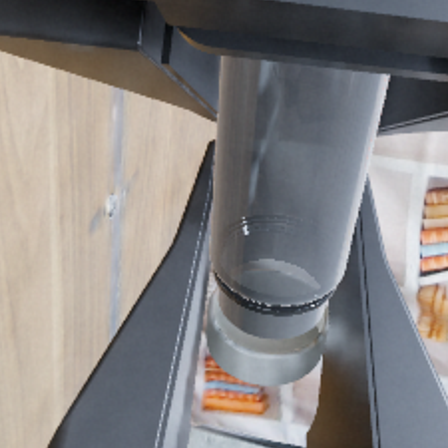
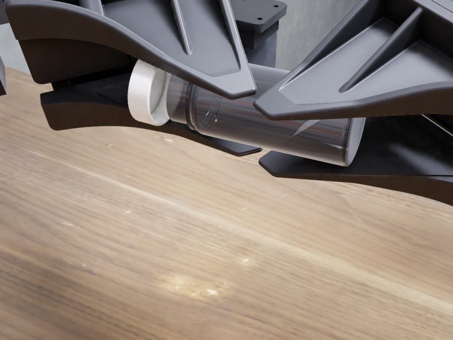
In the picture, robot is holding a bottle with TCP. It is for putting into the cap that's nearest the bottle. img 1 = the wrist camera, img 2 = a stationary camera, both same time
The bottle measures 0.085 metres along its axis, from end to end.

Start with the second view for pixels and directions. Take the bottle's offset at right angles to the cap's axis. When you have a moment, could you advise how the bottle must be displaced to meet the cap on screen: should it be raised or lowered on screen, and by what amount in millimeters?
Lowered, 1.5 mm

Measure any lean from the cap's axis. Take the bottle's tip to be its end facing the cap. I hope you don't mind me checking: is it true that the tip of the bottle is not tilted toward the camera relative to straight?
No

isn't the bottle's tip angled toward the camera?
yes

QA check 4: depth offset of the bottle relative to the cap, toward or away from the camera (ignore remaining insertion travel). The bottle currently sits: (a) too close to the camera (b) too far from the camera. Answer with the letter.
b

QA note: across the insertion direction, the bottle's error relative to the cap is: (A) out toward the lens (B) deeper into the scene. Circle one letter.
B

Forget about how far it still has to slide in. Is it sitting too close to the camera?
No

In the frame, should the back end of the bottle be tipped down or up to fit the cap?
down
